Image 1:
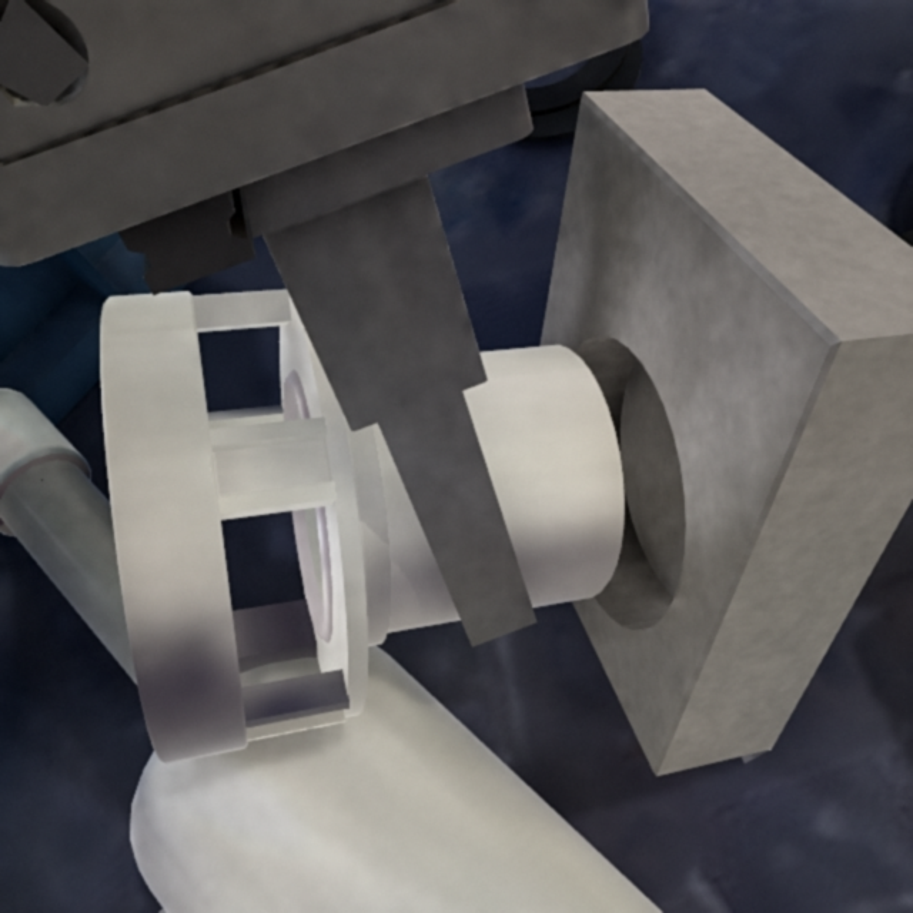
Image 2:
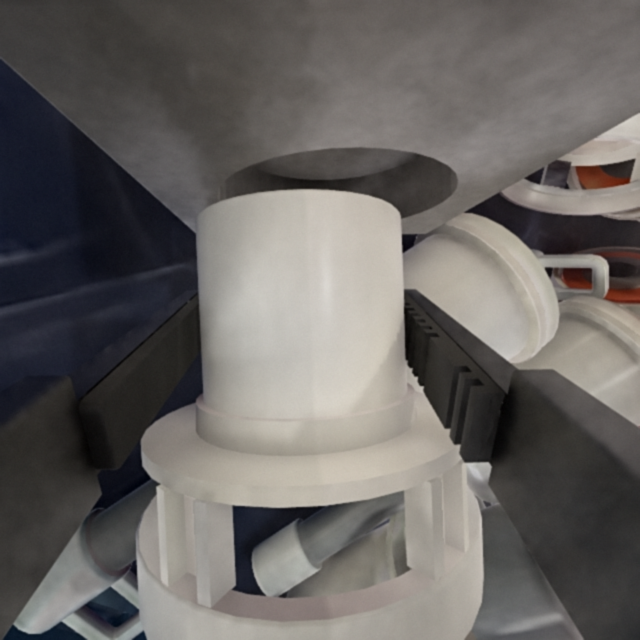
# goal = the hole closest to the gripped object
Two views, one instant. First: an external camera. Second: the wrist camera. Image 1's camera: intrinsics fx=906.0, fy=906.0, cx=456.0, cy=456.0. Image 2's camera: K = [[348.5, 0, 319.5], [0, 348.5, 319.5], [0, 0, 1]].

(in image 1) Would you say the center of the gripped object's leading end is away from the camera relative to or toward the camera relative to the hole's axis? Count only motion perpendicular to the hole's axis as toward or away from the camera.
away
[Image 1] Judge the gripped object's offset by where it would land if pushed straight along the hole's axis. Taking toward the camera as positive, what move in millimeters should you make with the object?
9.5 mm
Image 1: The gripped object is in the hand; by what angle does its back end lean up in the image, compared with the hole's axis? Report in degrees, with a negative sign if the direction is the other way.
0
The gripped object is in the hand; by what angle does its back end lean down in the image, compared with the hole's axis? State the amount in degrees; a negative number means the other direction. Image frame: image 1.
0
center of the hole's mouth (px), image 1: (610, 483)
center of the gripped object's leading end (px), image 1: (568, 471)
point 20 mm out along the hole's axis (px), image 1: (514, 496)
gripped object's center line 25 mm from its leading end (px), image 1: (451, 486)
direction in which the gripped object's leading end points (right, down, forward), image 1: [0.96, -0.12, 0.26]
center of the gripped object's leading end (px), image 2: (299, 224)
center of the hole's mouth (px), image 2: (335, 201)
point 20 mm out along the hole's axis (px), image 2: (338, 280)
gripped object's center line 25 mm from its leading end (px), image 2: (303, 318)
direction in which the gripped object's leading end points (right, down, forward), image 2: [-0.04, -1.00, -0.02]
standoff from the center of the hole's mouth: 4.5 mm
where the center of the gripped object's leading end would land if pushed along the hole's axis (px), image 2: (298, 206)
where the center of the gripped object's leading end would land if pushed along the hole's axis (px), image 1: (588, 468)
